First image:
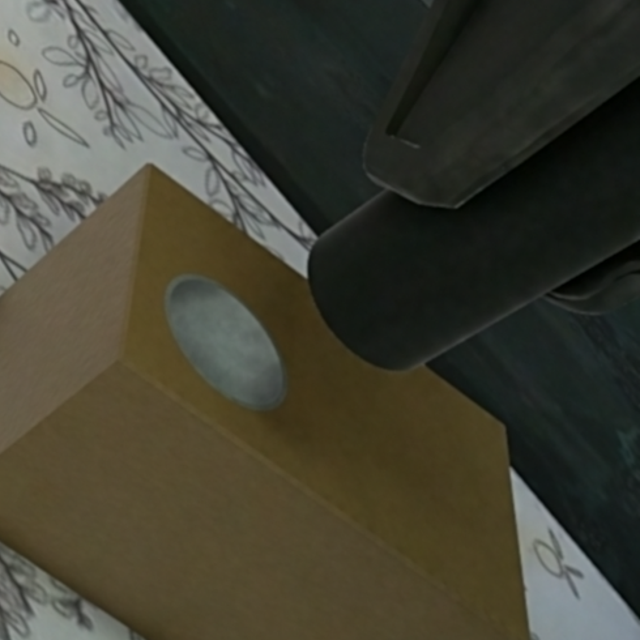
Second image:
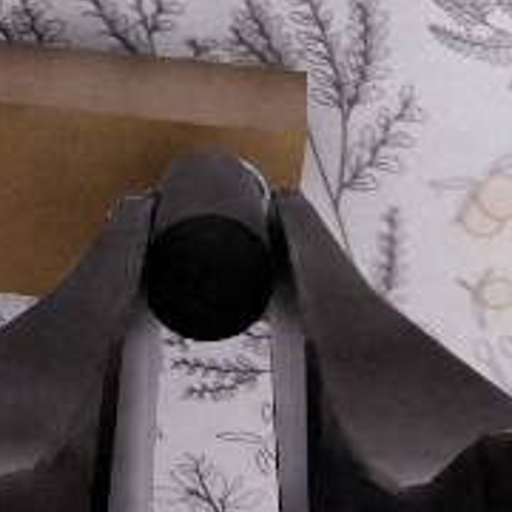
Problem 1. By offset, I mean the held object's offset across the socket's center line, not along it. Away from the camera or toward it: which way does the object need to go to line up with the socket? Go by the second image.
away

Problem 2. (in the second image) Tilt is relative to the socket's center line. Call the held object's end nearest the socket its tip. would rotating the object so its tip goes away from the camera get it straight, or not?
no

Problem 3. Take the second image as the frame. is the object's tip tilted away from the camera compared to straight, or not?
yes

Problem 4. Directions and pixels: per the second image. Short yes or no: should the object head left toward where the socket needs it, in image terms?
No

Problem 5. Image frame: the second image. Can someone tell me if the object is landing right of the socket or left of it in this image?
It's landing left of it.

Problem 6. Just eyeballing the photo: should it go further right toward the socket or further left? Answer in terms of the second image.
It should go further right.

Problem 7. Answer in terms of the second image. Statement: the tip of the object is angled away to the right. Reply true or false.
false

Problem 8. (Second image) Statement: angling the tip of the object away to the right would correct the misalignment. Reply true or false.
true
